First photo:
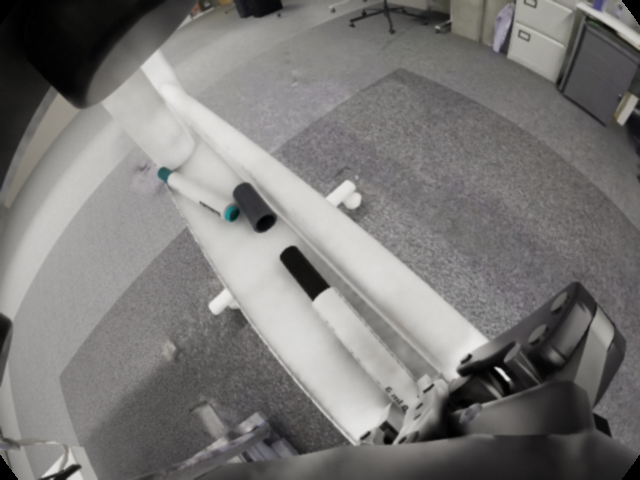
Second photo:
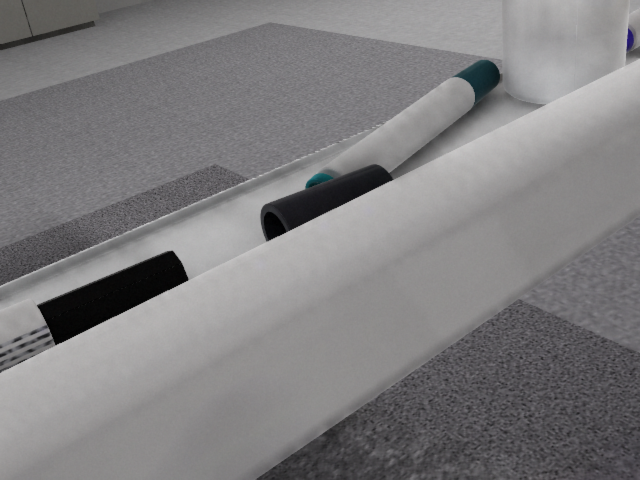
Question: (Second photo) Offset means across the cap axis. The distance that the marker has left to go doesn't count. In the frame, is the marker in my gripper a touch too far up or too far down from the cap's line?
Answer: up
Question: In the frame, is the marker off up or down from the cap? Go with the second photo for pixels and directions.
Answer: up
